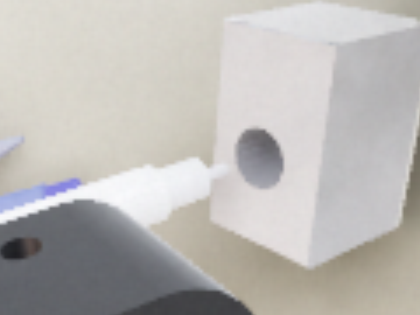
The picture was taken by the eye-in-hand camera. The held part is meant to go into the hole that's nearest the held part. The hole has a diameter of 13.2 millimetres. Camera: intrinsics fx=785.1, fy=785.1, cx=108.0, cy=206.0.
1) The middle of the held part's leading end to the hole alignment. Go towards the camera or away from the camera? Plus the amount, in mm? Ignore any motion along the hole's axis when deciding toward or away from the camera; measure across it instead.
towards, 7.4 mm
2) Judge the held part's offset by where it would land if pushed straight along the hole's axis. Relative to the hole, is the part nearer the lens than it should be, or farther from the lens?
Farther
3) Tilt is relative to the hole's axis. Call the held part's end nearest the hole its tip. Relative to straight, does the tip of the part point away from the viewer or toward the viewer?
toward
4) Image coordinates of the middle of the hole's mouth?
(258, 158)
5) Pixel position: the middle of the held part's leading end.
(228, 167)
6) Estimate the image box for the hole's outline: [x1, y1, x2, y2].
[234, 127, 284, 189]
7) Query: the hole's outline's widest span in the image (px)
64 px
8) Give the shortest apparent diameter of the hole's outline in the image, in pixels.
47 px
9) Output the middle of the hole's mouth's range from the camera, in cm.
16.7 cm
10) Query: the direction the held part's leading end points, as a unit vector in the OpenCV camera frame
[0.88, -0.30, 0.35]
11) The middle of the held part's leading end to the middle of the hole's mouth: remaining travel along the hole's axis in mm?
2.0 mm
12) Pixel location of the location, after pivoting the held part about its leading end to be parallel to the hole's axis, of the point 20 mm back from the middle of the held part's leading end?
(158, 190)
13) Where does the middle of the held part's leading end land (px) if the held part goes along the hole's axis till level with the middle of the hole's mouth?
(234, 165)
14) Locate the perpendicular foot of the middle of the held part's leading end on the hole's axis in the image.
(252, 161)
